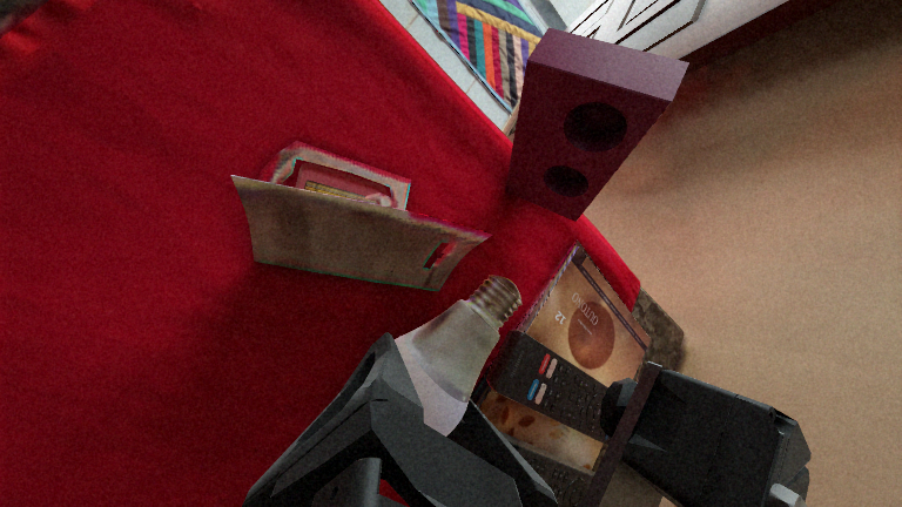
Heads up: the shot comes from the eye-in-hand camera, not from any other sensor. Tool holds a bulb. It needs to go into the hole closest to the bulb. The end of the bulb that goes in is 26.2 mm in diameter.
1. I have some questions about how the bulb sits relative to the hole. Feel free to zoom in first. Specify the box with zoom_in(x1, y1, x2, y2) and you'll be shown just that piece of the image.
zoom_in(280, 77, 710, 507)
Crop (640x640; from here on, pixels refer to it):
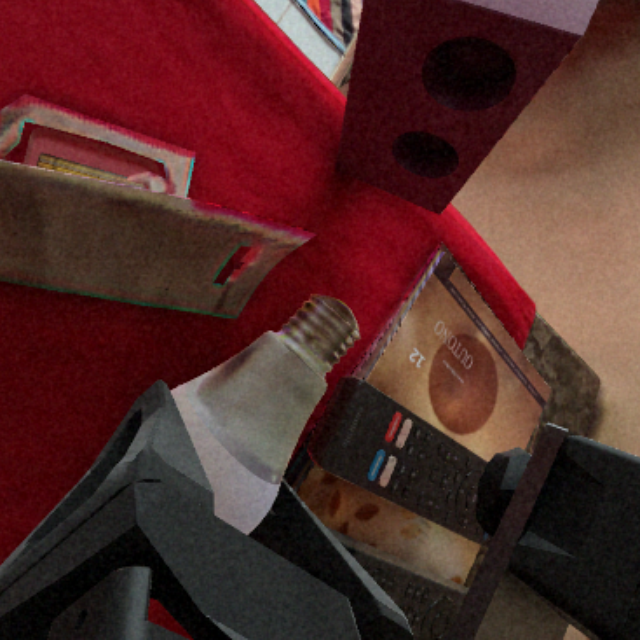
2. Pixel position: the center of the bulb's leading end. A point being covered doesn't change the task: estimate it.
x=344, y=305
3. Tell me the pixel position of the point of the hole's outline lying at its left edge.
x=392, y=143
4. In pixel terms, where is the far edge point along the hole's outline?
x=414, y=173
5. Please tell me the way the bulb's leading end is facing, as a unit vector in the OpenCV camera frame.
[0.68, -0.72, 0.09]
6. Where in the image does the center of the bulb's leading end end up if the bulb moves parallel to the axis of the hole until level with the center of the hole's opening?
x=423, y=156
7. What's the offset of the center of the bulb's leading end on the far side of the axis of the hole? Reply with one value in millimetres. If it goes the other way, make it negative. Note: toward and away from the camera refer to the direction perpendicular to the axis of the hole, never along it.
0.1
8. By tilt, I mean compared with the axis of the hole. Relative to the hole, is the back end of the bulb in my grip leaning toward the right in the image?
No
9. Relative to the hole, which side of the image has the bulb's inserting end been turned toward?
Right
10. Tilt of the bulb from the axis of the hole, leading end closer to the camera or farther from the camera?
Closer
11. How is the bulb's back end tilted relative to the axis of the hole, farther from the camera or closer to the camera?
Farther
